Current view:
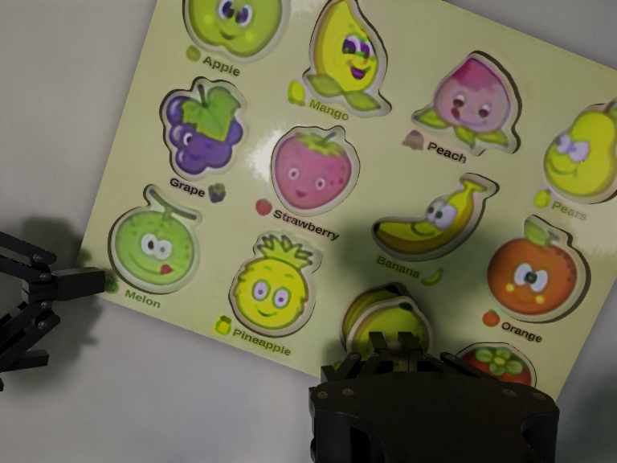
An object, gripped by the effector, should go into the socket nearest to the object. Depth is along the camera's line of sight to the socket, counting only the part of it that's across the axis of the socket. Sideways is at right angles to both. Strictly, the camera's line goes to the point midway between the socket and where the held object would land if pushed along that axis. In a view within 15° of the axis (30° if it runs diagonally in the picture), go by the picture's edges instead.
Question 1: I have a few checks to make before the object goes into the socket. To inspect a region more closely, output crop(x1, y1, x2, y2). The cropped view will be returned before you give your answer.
crop(290, 260, 490, 460)
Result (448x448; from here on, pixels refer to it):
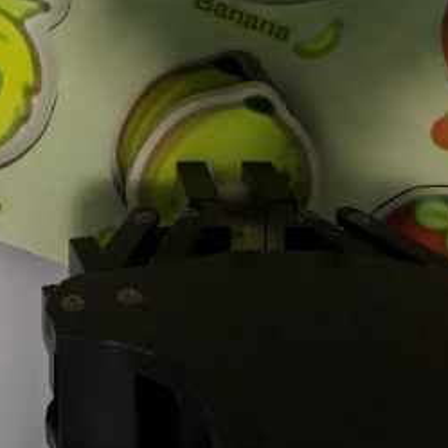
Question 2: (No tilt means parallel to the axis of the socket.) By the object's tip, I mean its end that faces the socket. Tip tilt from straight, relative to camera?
4° toward the camera.
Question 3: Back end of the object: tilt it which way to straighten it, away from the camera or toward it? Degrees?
Toward the camera, 4°
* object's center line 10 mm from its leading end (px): (229, 202)
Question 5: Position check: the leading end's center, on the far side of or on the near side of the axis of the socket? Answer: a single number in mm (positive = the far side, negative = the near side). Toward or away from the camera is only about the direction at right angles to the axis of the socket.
6.1
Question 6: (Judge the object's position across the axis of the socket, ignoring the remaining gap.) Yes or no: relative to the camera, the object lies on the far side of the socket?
Yes
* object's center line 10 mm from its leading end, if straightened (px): (229, 199)
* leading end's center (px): (220, 181)
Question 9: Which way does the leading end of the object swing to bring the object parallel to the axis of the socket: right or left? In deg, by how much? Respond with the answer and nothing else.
left, 3 degrees
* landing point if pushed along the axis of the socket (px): (216, 175)
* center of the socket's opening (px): (206, 155)
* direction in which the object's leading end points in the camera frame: [0.02, -0.19, 0.98]
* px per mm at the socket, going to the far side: 3.6
